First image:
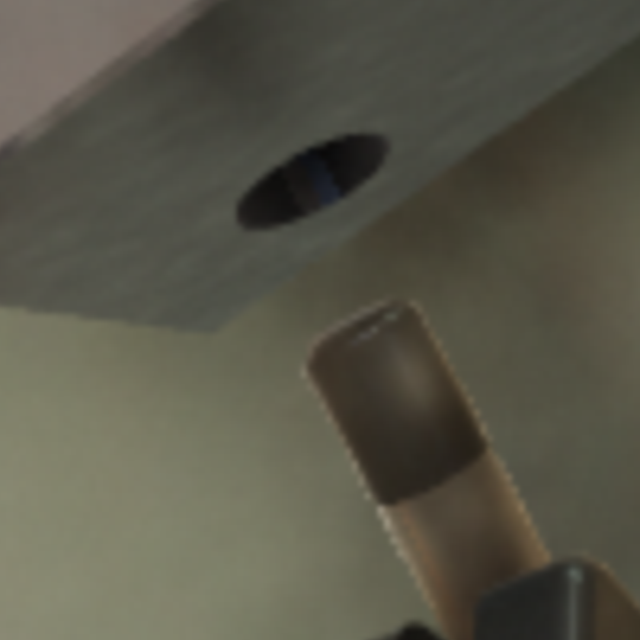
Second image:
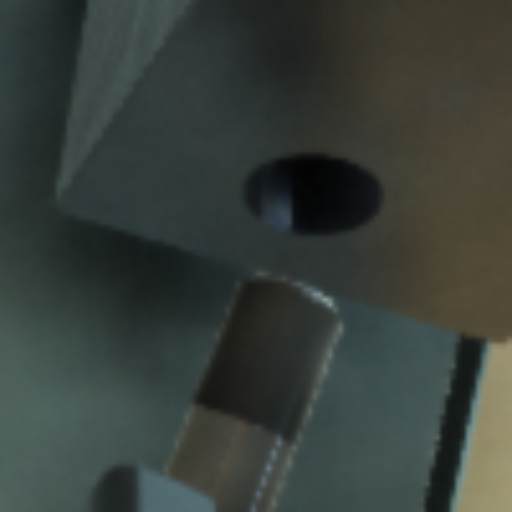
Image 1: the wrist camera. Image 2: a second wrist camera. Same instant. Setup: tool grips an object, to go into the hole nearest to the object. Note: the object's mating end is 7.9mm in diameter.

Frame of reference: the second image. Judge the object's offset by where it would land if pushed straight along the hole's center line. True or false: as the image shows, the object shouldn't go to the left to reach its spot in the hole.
True
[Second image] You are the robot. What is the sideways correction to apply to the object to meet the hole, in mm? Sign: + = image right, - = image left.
+1 mm
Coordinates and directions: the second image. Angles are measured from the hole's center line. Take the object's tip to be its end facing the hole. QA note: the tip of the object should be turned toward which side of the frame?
Left
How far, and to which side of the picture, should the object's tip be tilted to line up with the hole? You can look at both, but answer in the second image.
18° to the left
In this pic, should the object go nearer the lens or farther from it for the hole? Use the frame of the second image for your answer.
Farther
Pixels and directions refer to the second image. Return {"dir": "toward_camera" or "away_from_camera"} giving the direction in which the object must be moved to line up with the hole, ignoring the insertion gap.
{"dir": "away_from_camera"}
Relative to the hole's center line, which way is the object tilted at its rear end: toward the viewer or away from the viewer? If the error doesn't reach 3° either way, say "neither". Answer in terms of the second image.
away
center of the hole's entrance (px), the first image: (313, 181)
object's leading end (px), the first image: (353, 321)
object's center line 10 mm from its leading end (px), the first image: (429, 467)
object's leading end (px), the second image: (294, 291)
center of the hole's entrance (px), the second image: (312, 196)
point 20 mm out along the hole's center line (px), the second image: (302, 440)
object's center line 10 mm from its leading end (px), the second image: (244, 423)
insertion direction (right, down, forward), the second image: [0.11, -0.80, 0.59]
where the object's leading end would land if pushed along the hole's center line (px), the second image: (299, 184)
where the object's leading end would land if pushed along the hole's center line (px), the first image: (286, 193)
